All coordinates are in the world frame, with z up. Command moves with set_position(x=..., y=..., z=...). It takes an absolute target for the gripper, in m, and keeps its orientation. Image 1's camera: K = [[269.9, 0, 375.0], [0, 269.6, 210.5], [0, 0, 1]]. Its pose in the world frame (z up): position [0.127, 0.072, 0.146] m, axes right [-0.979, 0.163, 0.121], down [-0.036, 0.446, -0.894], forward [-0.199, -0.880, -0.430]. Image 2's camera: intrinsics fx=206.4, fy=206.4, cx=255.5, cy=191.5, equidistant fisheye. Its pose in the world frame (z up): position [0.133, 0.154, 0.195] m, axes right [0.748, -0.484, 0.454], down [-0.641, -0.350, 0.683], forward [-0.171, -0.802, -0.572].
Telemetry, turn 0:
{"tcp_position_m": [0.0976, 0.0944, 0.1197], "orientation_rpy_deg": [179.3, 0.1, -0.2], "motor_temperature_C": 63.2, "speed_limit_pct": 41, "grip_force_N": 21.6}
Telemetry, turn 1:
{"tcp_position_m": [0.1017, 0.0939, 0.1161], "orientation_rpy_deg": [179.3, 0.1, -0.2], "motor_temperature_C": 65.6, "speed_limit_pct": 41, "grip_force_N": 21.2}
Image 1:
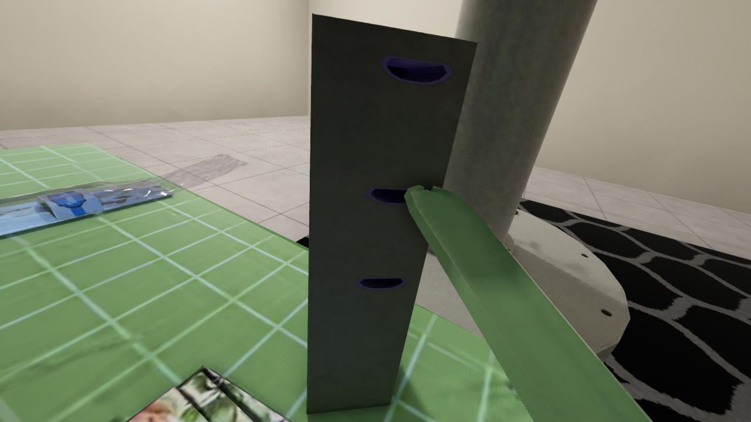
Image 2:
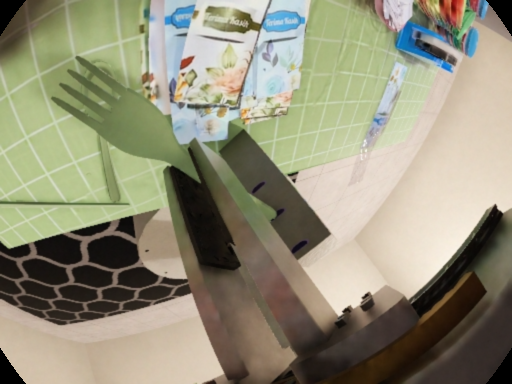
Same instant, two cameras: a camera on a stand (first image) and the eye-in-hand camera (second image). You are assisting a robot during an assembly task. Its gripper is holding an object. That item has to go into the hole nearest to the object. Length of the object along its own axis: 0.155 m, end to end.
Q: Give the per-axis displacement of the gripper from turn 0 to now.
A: [0.0041, -0.0005, -0.0036]
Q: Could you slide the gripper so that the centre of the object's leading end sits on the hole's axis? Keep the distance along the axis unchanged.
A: set_position(x=0.1041, y=0.0939, z=0.1073)
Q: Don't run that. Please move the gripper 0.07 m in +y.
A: set_position(x=0.1017, y=0.1639, z=0.1161)
